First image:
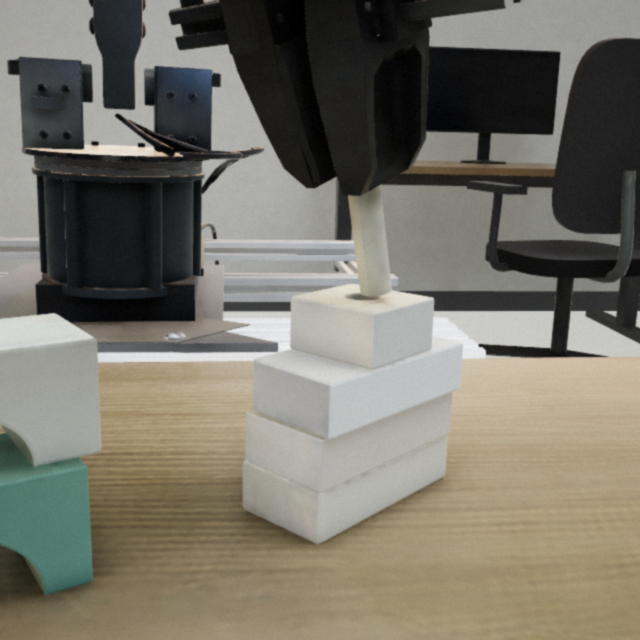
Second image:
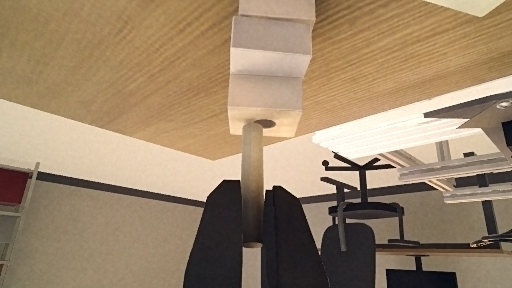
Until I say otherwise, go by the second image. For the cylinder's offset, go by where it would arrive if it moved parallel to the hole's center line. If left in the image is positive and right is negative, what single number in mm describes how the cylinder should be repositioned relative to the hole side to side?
-4.9 mm

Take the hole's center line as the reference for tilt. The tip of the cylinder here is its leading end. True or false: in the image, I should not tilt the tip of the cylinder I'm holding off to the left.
True

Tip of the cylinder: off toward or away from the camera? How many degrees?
Away, 12°

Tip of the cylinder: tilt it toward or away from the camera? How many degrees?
Toward, 12°

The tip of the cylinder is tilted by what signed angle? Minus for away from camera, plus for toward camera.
-12°
